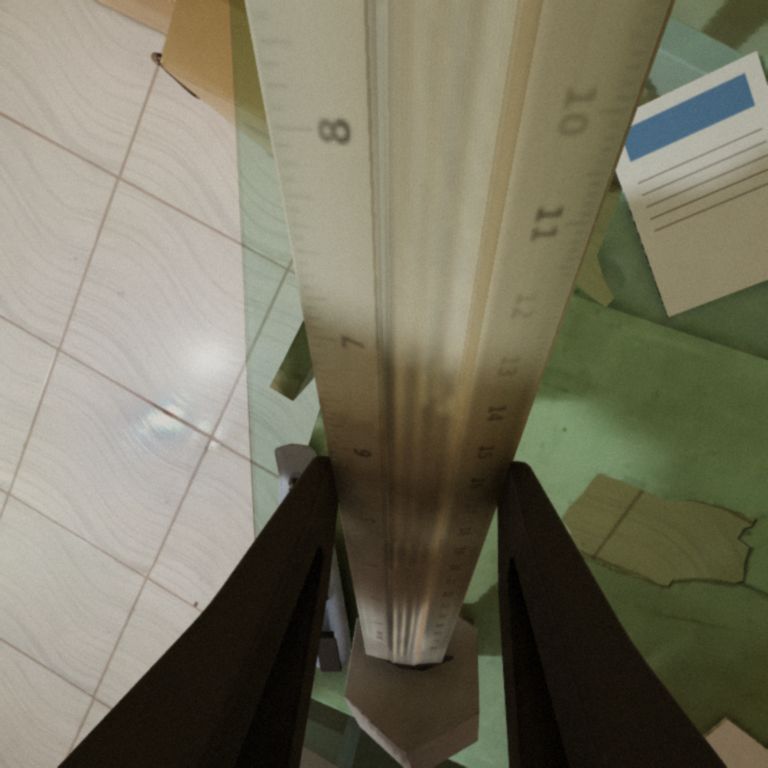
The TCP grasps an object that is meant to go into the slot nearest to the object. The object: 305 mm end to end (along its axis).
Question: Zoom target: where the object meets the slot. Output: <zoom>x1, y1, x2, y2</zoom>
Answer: <zoom>250, 420, 560, 730</zoom>
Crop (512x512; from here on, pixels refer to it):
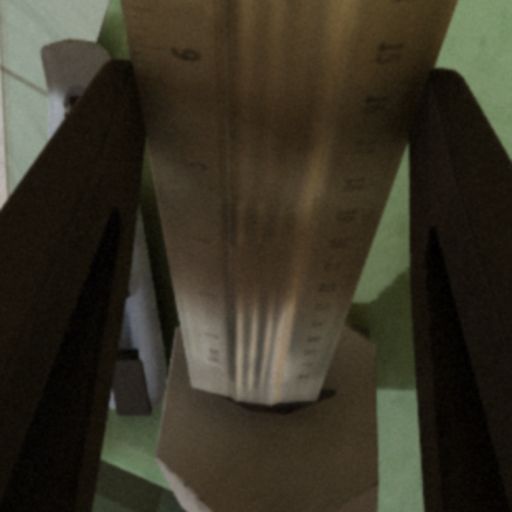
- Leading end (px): (253, 396)
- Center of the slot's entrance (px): (268, 398)
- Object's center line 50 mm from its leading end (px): (257, 340)
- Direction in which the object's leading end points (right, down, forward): [0.02, 0.67, 0.74]
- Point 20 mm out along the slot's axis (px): (262, 369)
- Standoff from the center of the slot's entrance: 16 mm
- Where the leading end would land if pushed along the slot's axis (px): (258, 418)
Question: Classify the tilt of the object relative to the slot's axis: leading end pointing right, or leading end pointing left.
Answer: Left
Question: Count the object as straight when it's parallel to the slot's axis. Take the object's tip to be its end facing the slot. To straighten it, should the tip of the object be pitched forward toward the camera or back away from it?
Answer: The tip should be pitched forward toward the camera.
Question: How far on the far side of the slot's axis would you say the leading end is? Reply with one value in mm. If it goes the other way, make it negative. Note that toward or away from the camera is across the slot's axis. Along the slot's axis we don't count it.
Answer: -4
